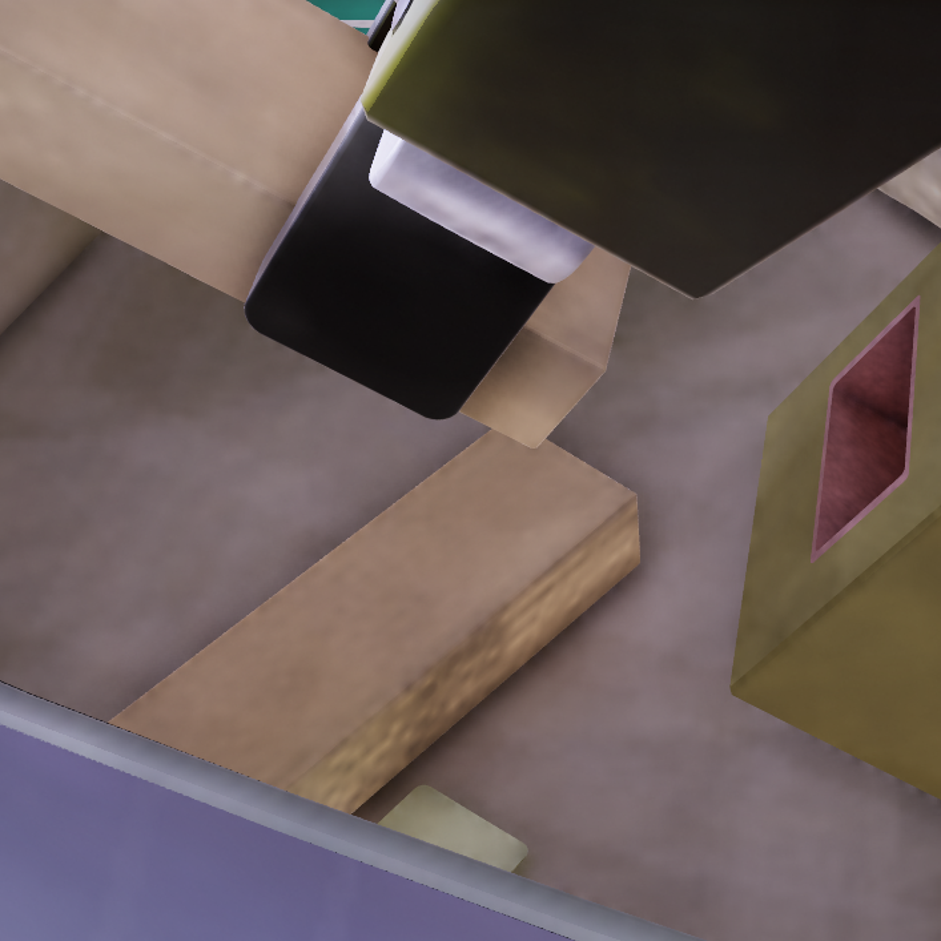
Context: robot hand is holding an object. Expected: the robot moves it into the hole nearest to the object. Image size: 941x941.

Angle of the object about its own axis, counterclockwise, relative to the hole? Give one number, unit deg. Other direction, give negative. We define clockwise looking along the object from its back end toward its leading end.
-3.7
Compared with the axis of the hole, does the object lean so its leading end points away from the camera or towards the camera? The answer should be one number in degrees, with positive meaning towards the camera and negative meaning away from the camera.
-0.4
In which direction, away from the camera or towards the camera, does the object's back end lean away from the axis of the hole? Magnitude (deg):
Towards, 0.4°
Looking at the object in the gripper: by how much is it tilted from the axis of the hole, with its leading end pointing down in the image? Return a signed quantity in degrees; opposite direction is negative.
-1.1
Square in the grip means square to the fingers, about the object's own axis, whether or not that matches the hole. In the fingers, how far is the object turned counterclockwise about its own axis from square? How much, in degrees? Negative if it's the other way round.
-5.6
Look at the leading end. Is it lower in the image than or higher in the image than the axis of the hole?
Lower
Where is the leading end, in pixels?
(593, 322)
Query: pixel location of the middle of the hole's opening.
(866, 426)
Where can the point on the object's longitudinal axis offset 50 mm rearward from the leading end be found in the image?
(119, 66)
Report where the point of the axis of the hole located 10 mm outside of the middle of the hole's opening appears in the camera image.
(789, 381)
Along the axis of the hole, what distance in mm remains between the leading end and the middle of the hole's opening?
32 mm
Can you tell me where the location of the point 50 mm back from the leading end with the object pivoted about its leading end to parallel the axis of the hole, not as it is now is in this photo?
(124, 56)
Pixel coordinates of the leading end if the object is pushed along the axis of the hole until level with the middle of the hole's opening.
(849, 467)
